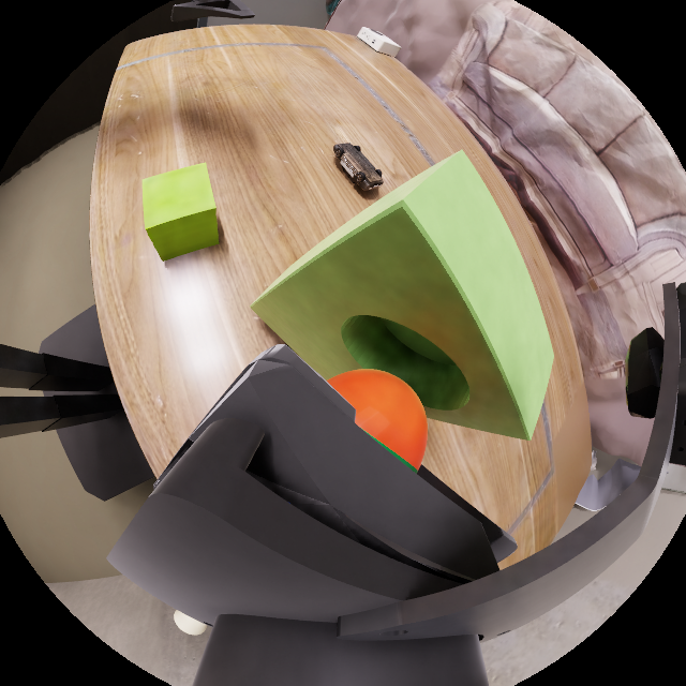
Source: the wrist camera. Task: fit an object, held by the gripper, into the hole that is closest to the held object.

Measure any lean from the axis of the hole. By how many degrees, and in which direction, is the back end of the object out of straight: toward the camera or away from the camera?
4°, away from the camera
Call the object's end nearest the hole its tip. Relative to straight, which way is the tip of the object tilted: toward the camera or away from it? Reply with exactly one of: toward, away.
toward
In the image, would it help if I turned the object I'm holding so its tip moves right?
No
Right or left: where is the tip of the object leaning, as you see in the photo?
right
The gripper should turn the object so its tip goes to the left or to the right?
So the tip goes to the left.
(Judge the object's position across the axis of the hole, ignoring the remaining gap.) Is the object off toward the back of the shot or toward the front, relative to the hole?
Toward the back
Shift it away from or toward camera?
Toward
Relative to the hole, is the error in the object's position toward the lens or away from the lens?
Away from the lens
